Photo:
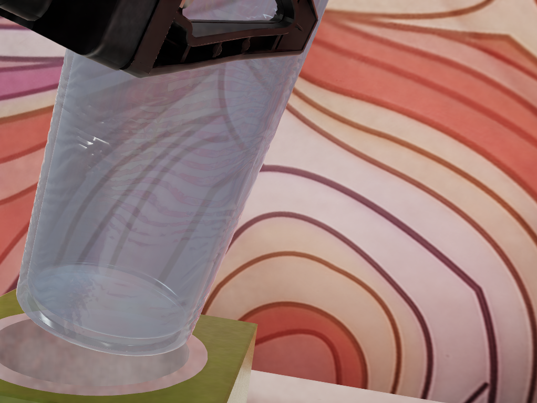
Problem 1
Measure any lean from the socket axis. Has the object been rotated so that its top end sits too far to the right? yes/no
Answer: yes
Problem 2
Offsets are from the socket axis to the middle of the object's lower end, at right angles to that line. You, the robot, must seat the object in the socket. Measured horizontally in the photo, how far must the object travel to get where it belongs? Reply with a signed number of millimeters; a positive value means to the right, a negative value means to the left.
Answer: -4 mm
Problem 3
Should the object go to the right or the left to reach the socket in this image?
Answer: The left
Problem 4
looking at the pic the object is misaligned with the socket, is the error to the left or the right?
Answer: to the right
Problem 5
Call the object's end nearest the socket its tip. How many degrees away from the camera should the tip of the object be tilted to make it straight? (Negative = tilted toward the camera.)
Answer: -8°
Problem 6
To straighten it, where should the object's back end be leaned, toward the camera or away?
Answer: It should be leaned away from the camera.
